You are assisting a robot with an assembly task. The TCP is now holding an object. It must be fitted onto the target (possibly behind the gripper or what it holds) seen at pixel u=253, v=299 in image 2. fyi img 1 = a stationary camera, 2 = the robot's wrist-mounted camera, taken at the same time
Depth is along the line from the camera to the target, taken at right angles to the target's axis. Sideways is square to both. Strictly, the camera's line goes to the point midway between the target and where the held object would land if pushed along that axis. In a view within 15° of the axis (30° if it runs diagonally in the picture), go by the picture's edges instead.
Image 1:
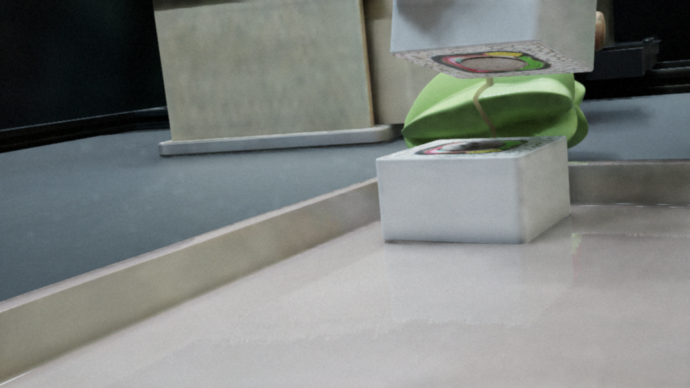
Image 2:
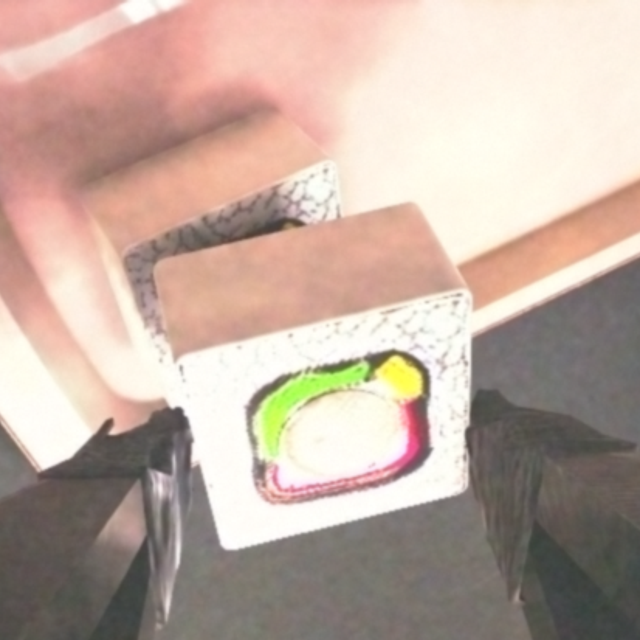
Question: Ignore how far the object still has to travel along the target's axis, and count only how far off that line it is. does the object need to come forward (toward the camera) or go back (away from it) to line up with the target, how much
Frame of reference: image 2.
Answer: back, 6.3 mm
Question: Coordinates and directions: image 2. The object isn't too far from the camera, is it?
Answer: No, it isn't.
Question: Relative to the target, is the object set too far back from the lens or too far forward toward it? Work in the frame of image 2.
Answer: Too far forward toward the lens, 6.3 mm.
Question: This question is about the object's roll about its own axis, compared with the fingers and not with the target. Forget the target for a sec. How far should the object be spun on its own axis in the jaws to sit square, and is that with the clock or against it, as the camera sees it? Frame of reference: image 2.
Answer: 6 degrees with the clock
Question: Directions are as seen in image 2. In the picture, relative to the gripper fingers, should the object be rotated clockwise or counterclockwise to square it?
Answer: It should be rotated clockwise.
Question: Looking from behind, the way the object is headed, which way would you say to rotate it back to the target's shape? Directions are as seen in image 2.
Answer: Counterclockwise.
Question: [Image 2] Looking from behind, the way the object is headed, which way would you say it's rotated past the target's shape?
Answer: Clockwise.
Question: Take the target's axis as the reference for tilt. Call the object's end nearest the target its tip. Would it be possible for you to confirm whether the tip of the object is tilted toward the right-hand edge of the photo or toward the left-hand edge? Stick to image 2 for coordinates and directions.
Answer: It is tilted toward the right-hand edge.
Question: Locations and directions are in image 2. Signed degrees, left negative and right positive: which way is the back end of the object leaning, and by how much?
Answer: -12°
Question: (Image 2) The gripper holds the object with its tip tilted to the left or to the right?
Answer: The tip is tilted to the right.
